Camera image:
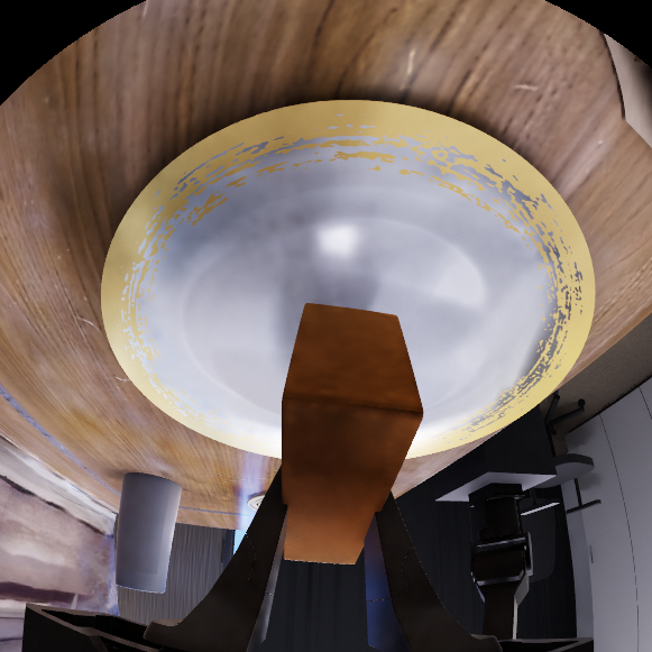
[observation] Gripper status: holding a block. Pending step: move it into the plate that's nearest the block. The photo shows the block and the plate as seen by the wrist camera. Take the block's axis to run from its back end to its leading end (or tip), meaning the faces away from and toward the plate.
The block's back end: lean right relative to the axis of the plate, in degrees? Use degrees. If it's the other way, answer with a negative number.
-1
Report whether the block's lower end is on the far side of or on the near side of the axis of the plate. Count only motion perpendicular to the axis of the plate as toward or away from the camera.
near side
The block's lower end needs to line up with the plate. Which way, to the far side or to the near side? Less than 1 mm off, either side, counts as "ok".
far side
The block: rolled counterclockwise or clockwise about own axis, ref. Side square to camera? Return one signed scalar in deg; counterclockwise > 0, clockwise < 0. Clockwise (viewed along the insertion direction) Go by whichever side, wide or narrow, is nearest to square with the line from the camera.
-5
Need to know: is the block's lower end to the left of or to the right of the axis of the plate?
left
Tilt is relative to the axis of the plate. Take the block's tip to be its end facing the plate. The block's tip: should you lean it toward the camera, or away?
toward
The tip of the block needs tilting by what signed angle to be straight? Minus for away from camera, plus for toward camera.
+18°
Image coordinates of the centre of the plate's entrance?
[349, 376]
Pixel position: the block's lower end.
[334, 407]
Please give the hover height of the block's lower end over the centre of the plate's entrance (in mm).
26.0
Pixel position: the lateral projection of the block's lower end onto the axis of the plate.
[350, 420]
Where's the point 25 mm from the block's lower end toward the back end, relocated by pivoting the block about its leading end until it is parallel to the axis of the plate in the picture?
[334, 459]
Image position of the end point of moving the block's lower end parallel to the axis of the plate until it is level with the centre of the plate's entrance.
[335, 362]
